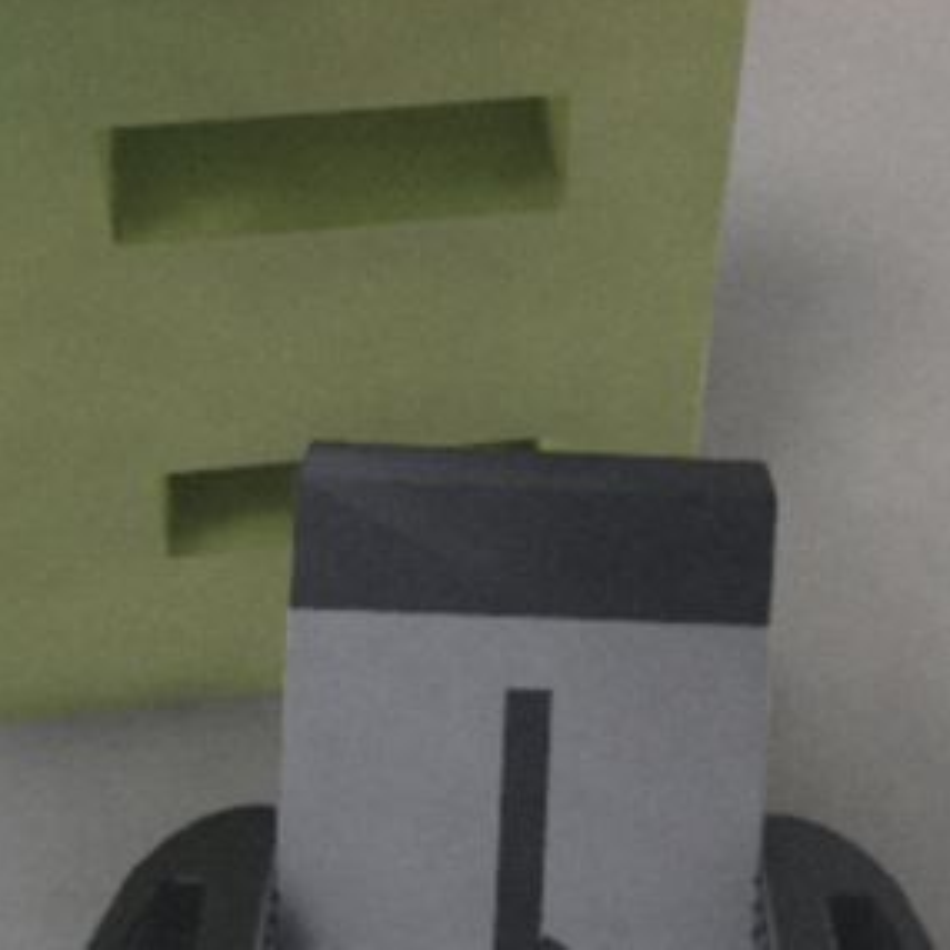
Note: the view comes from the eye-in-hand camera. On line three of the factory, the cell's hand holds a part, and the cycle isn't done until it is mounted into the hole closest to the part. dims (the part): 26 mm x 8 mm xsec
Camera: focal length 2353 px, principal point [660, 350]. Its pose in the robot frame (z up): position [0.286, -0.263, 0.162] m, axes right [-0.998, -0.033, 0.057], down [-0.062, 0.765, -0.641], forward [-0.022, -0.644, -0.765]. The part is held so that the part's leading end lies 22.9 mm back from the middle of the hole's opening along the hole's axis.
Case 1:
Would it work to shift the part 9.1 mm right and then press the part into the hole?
No. That move goes the wrong way. Tilt the part's back end 11 degrees right and 37 degrees closer to the camera, pivoting on its leading end. Shift the part 9.1 mm left. Then push it straight in.

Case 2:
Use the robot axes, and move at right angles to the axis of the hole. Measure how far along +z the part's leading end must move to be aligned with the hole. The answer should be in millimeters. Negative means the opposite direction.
-0.2

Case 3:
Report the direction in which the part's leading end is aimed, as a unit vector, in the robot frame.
[0.02, -0.79, 0.61]

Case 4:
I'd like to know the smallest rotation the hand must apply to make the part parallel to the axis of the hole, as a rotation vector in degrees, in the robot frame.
[37, 7, 9]
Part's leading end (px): [537, 449]
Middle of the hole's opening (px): [339, 171]
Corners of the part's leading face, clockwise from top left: [299, 439], [309, 439], [758, 459], [776, 460]
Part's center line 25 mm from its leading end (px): [516, 904]
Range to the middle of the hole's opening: 14.5 cm
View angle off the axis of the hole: 46 degrees
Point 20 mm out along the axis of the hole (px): [368, 427]
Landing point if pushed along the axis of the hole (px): [488, 157]
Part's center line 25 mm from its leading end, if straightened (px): [605, 853]
